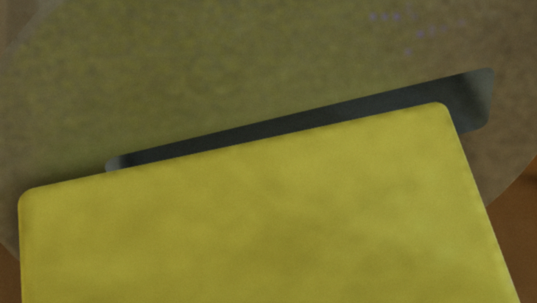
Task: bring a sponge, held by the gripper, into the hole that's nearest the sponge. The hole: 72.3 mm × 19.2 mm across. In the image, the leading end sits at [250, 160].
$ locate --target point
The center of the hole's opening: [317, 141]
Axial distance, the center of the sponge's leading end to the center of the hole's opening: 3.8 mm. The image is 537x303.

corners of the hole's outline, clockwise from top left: [102, 159], [495, 63], [487, 126], [127, 224]
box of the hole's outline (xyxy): [102, 63, 495, 224]
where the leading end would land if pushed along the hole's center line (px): [246, 144]
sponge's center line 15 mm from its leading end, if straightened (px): [268, 228]
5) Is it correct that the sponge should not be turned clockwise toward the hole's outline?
Yes
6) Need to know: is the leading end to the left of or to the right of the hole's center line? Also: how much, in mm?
left, 12 mm
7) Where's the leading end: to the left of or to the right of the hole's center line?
left
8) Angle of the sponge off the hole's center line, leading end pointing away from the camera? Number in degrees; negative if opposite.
-12
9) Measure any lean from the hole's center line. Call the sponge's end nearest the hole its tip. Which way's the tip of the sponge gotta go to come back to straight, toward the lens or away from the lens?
Away
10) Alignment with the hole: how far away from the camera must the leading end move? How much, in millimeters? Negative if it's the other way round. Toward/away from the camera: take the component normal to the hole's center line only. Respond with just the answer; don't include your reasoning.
5
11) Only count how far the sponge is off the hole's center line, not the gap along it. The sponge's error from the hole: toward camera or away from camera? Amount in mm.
Toward camera, 5 mm.
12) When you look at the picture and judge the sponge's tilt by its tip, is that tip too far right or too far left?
The tip is too far right.
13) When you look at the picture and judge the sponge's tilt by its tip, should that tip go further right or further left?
The tip should go further left.
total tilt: 12°
